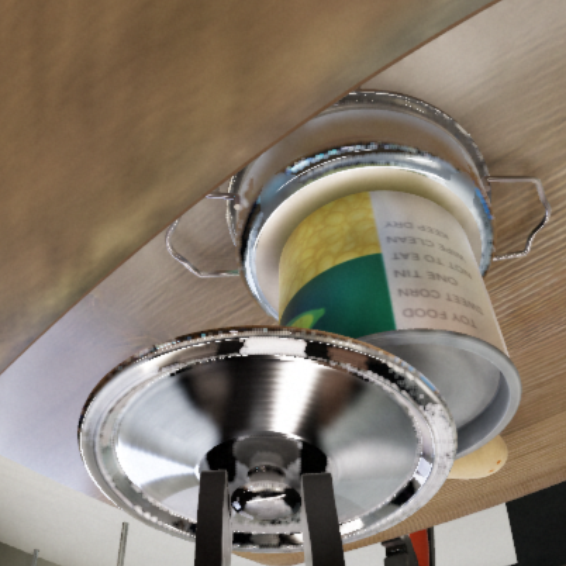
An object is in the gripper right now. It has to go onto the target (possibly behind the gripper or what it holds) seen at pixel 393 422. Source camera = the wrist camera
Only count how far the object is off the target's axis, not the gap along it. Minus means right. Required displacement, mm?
-34 mm
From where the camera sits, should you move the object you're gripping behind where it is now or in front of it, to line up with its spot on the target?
In front
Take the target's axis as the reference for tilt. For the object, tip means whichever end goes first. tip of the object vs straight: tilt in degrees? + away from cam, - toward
+6°
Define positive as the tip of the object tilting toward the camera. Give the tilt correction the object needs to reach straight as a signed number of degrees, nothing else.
6
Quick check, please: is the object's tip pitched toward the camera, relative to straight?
No
